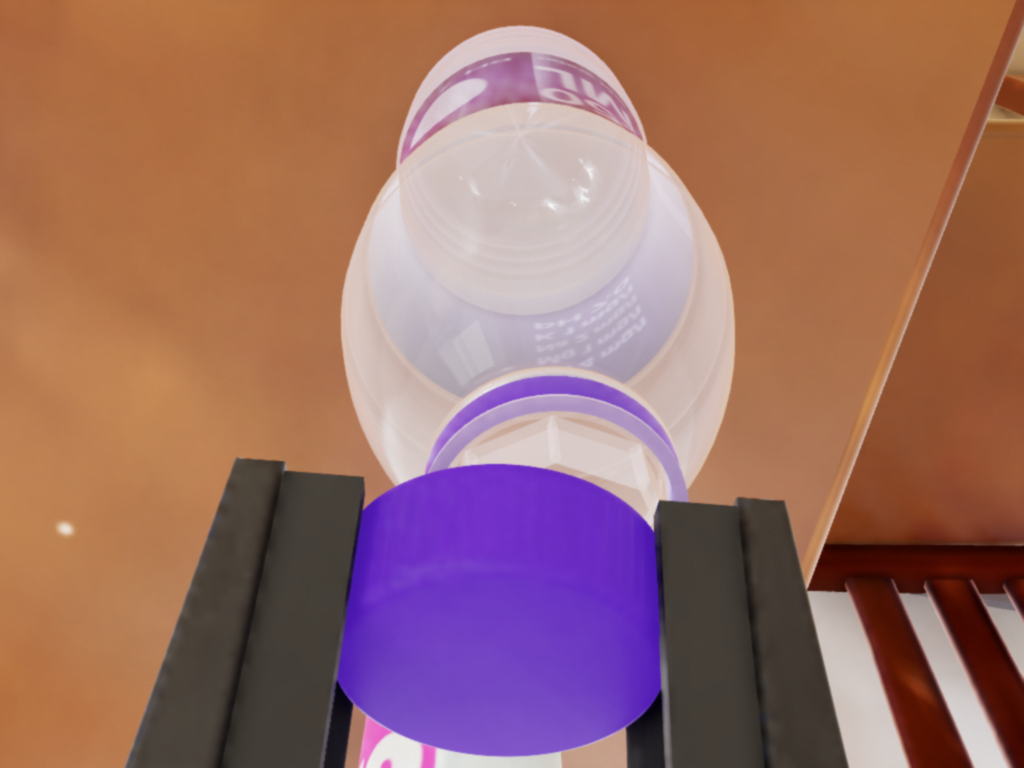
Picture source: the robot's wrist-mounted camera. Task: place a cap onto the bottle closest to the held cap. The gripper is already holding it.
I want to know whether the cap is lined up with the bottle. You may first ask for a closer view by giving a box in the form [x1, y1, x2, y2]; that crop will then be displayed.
[210, 138, 840, 768]
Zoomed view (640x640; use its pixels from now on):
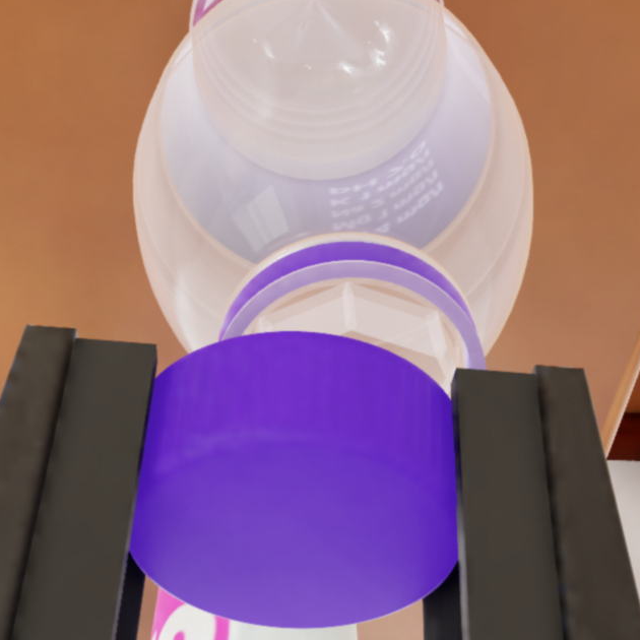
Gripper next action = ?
Tilt the cap's back end 3° right and 17° closer to the camera, pivoting on its leading end. Move the cap 5.9 mm right and 3.7 mm farther from the camera. Then push it straight on.
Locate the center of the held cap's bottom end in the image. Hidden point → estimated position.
x=297, y=442
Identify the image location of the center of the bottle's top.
x=354, y=431
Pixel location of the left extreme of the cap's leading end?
x=134, y=443
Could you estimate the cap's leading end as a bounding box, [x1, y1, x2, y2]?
[133, 328, 461, 535]
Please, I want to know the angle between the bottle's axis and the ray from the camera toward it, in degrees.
34°
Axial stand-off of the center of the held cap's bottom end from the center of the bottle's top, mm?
6.9 mm
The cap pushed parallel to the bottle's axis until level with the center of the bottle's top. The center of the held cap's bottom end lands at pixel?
x=297, y=404
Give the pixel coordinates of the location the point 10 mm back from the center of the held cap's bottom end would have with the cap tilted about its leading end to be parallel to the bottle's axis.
x=297, y=506
